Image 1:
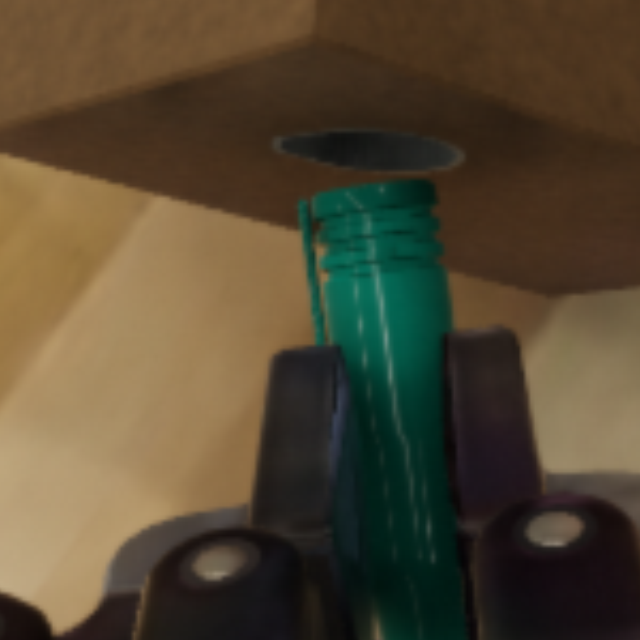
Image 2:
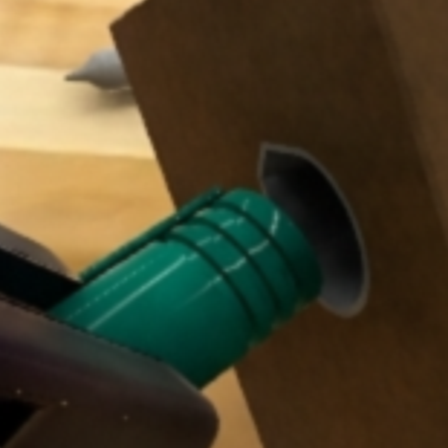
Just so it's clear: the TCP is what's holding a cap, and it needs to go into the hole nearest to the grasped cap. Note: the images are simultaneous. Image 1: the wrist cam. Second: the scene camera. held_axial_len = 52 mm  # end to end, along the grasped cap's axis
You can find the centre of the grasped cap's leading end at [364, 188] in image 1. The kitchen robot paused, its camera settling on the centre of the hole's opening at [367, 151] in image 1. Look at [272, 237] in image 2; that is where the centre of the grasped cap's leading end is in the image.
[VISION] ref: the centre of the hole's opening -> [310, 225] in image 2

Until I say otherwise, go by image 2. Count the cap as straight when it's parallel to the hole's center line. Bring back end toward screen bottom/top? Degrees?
Toward screen top, 15°
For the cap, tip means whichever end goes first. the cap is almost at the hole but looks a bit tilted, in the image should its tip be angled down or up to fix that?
its tip should be angled down.
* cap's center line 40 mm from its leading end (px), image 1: [427, 614]
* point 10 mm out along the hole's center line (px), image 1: [359, 253]
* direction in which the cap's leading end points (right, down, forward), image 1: [-0.14, -0.98, 0.14]
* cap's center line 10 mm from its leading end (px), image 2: [177, 307]
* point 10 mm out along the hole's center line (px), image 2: [205, 264]
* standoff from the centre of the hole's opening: 3.8 mm
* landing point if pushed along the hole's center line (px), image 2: [310, 223]
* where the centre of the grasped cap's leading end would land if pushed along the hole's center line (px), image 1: [367, 150]
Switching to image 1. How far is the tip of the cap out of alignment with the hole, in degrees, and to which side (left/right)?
12 degrees, left
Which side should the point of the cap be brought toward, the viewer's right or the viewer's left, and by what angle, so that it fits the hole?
The viewer's right, 12°
